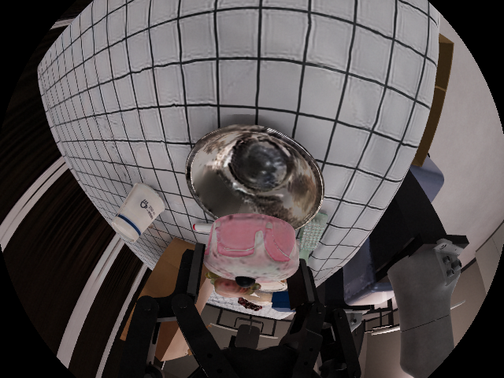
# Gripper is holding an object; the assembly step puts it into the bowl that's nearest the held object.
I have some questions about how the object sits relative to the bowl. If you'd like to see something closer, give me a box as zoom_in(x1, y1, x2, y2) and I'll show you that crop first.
zoom_in(140, 90, 410, 360)
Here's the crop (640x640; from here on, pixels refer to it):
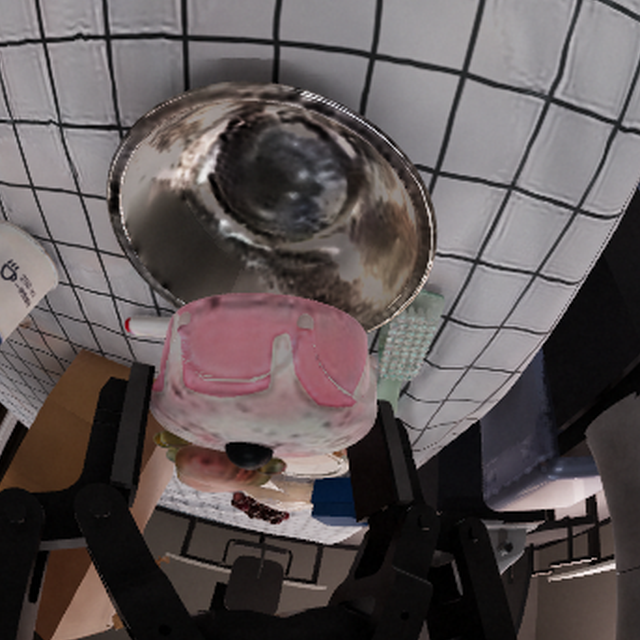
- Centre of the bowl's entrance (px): (260, 248)
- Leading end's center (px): (271, 333)
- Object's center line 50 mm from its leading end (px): (258, 484)
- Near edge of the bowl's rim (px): (296, 102)
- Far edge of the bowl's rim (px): (239, 334)
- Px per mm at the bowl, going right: 2.6
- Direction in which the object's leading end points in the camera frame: [0.08, -0.82, 0.57]
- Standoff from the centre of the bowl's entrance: 0.0366 m
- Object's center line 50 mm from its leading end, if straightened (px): (233, 475)
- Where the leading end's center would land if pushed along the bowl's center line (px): (289, 258)
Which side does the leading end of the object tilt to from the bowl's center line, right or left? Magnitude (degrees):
Left, 9.7°
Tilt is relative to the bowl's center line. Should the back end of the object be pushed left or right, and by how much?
Left, 9.7°
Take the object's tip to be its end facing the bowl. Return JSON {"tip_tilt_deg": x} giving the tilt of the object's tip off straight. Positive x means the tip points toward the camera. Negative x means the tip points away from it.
{"tip_tilt_deg": 12.1}
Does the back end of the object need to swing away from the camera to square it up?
No
